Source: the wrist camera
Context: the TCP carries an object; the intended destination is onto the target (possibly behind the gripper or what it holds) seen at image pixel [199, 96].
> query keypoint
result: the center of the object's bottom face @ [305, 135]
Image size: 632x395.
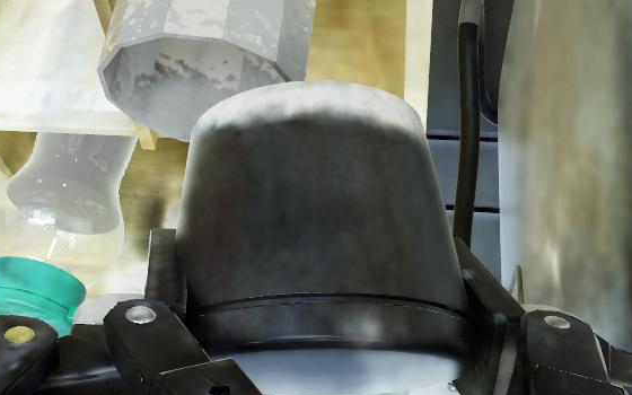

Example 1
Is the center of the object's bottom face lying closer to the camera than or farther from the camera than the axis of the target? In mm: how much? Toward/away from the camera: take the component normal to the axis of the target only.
Closer, 6.9 mm
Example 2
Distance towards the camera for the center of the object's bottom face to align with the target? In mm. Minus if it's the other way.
-6.9
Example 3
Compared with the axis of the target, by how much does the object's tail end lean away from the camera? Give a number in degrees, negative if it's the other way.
2.4
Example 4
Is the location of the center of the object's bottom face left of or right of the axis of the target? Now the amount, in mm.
Right, 25.2 mm
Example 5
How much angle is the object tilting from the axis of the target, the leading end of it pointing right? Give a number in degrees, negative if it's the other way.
-8.7
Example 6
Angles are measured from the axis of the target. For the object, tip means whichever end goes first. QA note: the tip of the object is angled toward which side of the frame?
Left
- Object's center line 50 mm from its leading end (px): [314, 368]
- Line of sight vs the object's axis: 64.2°
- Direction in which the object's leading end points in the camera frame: [0.02, -0.90, 0.43]
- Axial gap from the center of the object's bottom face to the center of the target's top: 9.5 mm
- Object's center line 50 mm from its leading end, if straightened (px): [276, 362]
